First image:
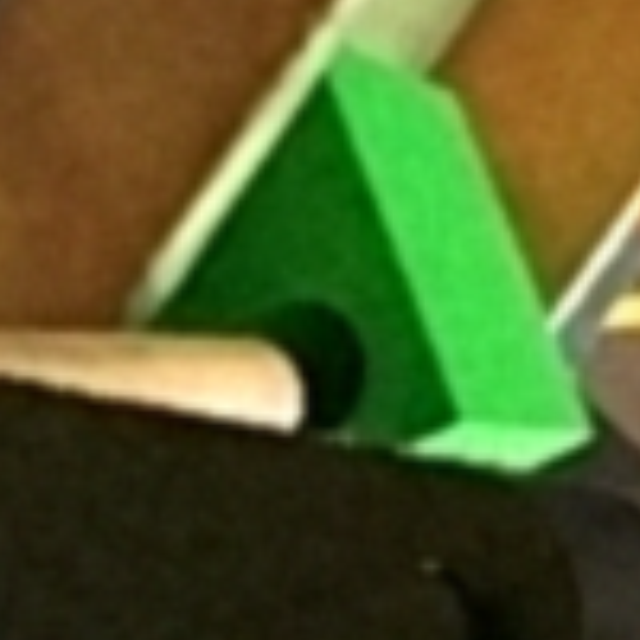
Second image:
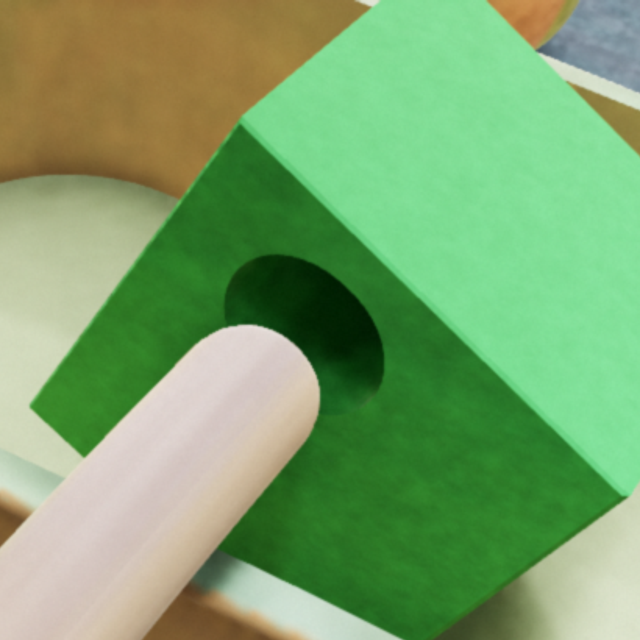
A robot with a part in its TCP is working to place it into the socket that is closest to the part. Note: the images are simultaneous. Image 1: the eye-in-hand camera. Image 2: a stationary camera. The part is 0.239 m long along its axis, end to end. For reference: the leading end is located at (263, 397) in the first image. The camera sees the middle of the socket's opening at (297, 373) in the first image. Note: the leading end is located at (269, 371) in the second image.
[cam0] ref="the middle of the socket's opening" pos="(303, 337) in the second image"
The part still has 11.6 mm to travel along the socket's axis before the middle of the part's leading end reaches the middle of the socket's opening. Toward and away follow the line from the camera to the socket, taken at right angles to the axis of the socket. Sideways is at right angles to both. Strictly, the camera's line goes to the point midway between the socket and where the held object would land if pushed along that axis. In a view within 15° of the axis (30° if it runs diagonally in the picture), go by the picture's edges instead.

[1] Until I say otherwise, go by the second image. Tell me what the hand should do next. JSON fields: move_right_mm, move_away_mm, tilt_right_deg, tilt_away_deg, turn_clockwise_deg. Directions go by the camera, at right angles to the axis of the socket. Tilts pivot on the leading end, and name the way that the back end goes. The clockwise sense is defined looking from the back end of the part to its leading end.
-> {"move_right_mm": 0.0, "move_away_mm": 4.4, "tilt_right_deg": -3, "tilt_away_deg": 4, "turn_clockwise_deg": 0}
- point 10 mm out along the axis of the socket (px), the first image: (259, 368)
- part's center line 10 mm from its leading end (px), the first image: (221, 398)
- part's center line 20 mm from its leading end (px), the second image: (181, 476)
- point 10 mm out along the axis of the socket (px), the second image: (258, 383)
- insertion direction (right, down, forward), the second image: [0.46, -0.61, 0.65]
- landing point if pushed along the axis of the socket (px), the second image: (322, 316)
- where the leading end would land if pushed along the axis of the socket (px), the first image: (307, 402)

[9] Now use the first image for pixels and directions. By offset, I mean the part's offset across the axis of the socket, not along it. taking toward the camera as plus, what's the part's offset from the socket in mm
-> +2 mm

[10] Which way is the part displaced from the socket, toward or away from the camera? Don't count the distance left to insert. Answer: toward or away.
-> toward
